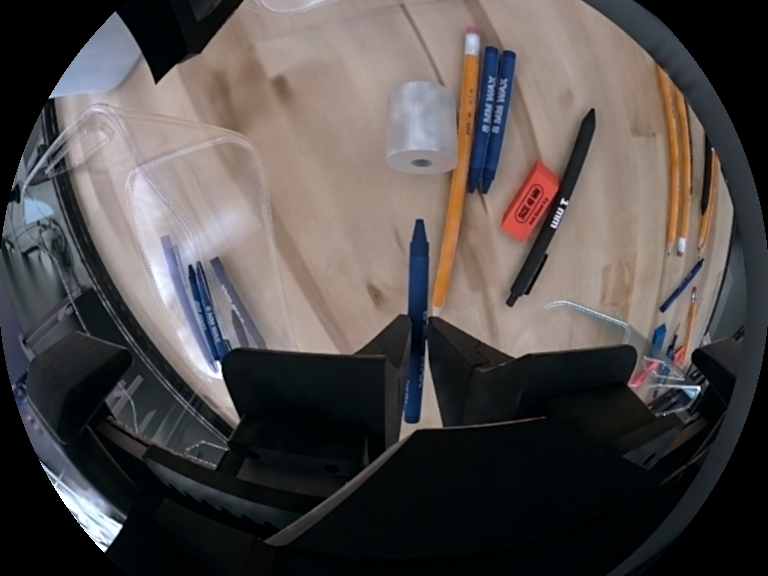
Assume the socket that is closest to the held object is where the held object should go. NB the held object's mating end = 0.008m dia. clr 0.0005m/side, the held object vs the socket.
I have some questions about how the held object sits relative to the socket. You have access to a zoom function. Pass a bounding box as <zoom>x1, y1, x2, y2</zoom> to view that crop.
<zoom>350, 130, 520, 300</zoom>
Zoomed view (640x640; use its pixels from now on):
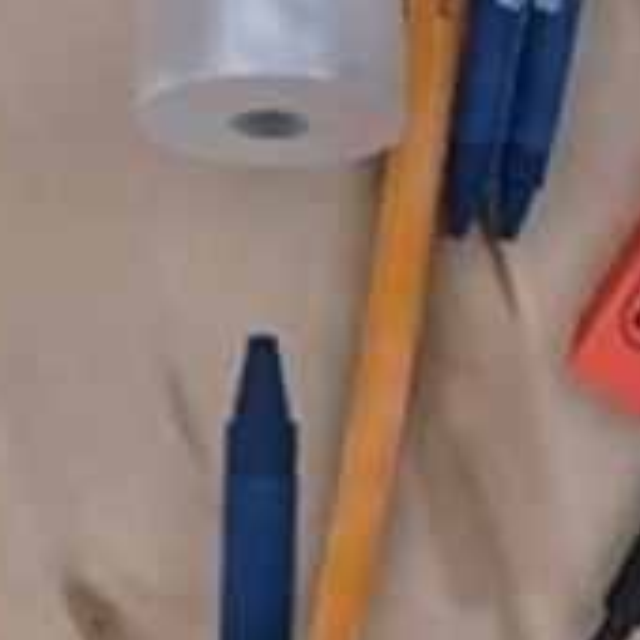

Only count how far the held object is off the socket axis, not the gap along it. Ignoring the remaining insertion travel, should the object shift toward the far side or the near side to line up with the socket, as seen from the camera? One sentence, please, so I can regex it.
It should shift toward the near side.

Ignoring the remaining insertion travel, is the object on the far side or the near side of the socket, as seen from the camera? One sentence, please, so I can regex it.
It is on the far side.

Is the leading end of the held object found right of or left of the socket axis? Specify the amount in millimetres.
Left, 1 mm

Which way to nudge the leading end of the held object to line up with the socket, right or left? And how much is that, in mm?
Right, 1 mm

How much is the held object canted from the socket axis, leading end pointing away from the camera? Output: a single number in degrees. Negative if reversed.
0

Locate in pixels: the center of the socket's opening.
(270, 125)

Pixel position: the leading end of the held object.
(262, 334)

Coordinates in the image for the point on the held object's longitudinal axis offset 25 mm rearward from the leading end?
(258, 573)

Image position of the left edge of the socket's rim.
(227, 124)

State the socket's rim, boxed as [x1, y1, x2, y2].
[227, 110, 312, 138]

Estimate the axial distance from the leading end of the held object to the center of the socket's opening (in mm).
23 mm

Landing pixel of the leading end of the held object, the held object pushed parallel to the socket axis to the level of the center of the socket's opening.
(265, 131)
